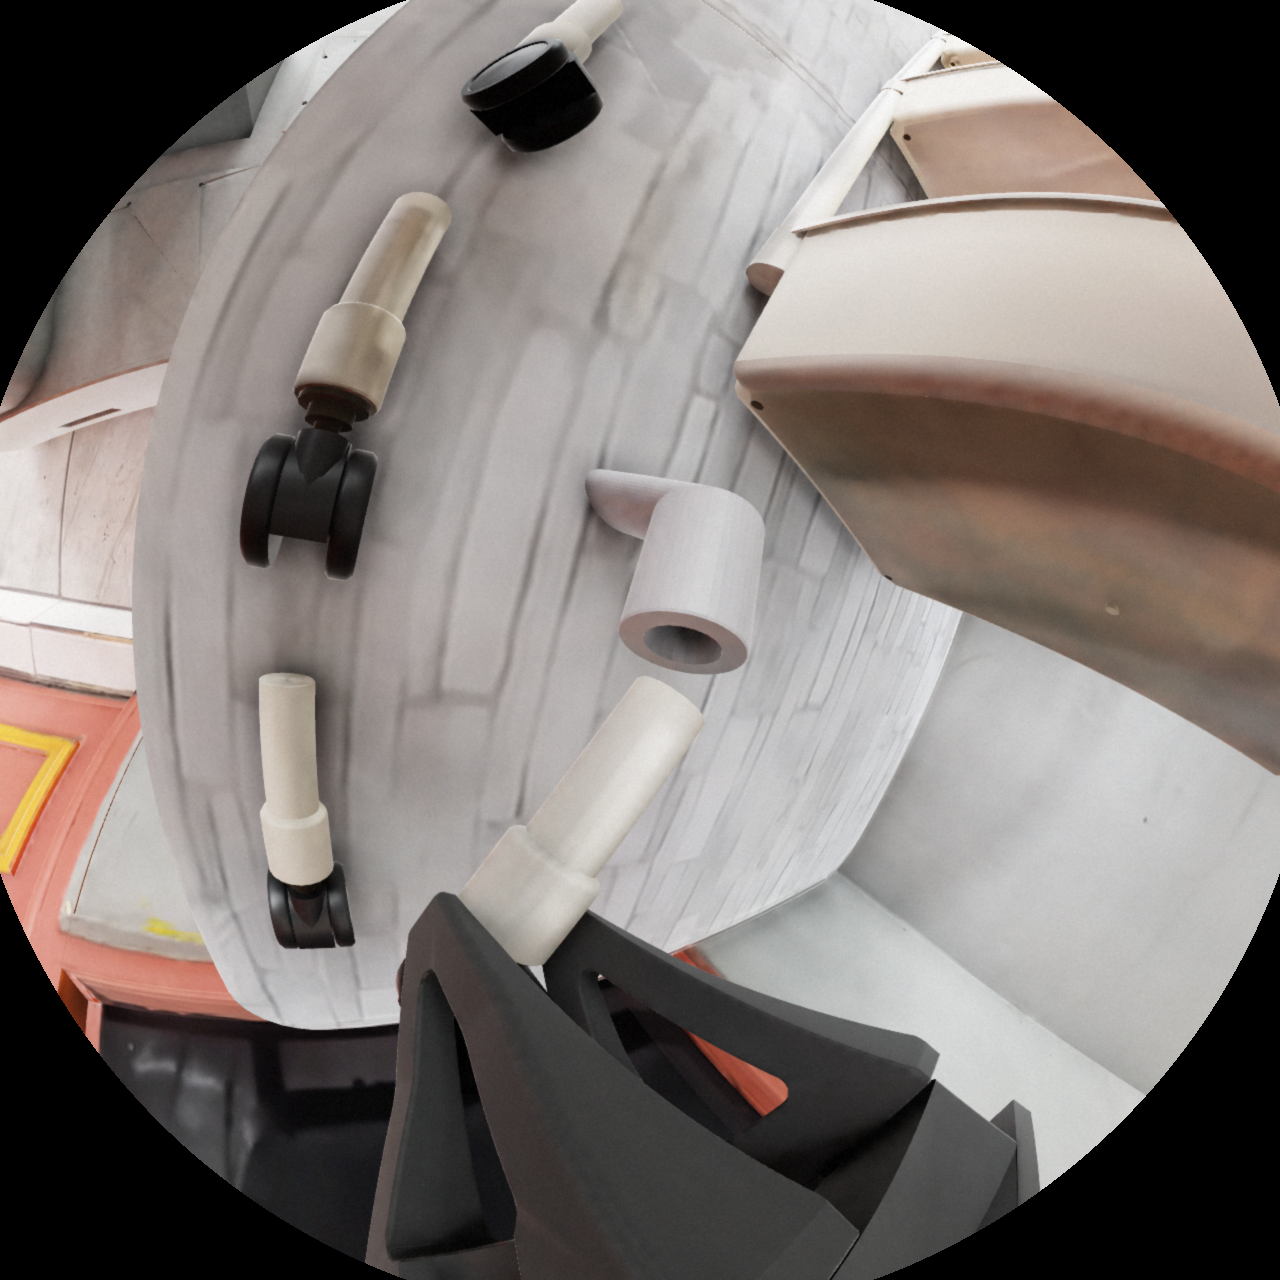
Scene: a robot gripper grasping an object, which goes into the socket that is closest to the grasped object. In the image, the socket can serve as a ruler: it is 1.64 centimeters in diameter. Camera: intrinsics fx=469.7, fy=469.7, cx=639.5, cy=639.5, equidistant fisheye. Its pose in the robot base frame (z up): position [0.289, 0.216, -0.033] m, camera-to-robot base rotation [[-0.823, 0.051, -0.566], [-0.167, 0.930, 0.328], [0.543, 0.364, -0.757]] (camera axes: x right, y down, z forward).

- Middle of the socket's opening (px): [682, 646]
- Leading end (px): [671, 700]
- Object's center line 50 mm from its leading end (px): [516, 909]
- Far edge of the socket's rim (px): [678, 662]
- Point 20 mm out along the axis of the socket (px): [660, 740]
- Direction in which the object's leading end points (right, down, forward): [0.57, -0.76, 0.31]
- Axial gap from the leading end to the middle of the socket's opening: 11.7 mm
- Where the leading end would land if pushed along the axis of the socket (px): [683, 646]
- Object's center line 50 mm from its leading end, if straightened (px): [607, 958]
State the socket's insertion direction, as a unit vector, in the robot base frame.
[-0.48, -0.71, -0.51]
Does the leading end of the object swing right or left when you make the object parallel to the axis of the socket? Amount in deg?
Left, 21.4°
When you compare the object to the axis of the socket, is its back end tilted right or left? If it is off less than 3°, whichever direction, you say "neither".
Left
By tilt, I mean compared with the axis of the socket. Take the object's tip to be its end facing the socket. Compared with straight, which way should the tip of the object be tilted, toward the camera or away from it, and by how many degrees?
Away from the camera, 3.5°
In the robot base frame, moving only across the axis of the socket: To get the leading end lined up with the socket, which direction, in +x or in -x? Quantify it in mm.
+x, 0.3 mm
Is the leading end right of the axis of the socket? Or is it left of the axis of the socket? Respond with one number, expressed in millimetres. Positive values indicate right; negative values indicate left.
0.3
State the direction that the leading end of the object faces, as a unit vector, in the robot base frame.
[-0.69, -0.70, -0.20]
